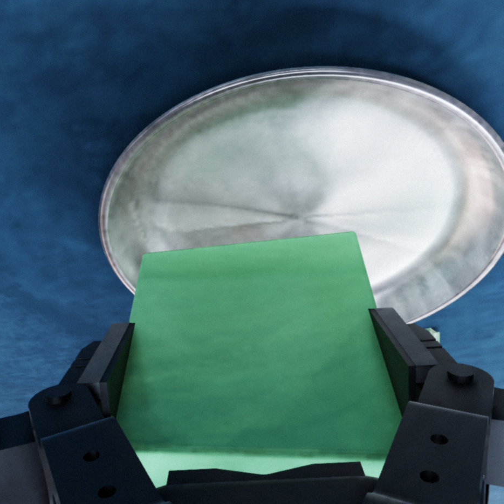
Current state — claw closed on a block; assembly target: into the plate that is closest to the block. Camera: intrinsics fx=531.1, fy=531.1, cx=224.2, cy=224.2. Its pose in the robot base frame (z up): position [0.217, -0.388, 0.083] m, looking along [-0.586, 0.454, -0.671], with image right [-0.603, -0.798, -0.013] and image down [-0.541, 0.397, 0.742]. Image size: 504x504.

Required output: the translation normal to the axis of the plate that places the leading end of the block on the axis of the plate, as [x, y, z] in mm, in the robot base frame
[6.5, -24.9, 0.0]
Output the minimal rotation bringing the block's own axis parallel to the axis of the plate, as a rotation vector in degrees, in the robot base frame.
[-11, -10, 0]
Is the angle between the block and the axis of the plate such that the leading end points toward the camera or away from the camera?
Away
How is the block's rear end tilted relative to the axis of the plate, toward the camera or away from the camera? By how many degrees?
Toward, 14°
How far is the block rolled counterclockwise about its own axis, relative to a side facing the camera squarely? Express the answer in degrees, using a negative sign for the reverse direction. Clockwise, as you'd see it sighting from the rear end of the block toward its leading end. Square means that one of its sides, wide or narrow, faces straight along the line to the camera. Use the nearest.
-1
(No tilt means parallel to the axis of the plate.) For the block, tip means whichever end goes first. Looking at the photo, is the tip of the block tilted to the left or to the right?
To the left.
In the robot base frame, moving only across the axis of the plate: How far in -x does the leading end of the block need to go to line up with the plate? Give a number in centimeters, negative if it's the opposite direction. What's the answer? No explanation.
-0.6
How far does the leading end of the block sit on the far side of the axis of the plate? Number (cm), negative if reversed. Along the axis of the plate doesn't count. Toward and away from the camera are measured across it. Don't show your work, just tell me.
1.8
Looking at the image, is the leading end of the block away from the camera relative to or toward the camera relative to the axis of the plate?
Away
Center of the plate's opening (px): (300, 246)
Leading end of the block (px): (253, 308)
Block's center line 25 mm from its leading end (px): (259, 361)
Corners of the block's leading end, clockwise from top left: (139, 250), (355, 229), (349, 357), (167, 374)
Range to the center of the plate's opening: 18.6 cm
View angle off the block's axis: 42°
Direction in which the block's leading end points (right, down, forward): [-0.04, -0.55, 0.84]
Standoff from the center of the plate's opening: 1.2 cm
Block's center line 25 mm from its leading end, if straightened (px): (254, 373)
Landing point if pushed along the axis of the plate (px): (252, 280)
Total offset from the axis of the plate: 2.6 cm
